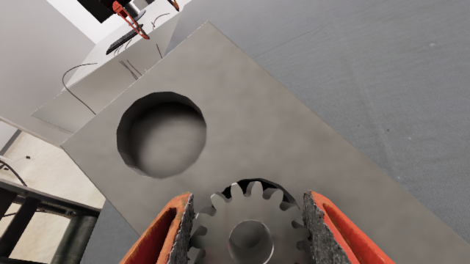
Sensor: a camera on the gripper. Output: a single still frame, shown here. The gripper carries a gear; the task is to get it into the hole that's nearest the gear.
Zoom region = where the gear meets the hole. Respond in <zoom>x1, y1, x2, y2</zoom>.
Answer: <zoom>110, 34, 340, 264</zoom>
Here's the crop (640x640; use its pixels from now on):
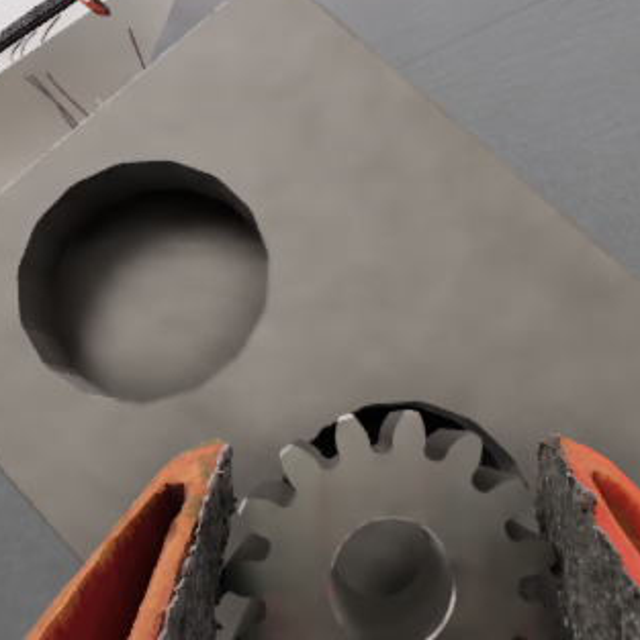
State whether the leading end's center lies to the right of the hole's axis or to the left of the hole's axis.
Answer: left
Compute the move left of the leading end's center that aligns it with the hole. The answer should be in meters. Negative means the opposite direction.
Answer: -0.0051
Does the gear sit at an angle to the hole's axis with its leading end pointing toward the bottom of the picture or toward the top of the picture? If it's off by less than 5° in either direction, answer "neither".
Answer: neither
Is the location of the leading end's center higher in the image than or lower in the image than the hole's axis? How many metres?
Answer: higher, 0.0002 m
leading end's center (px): (378, 545)
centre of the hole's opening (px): (405, 539)
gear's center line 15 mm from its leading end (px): (385, 565)
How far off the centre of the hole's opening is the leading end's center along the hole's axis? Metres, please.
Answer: Hard to tell when looking along the axis: probably 0.0000 to 0.0100 m. A side view would settle it.
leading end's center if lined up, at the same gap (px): (409, 546)
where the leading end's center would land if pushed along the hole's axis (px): (375, 538)
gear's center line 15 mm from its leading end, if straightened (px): (384, 563)
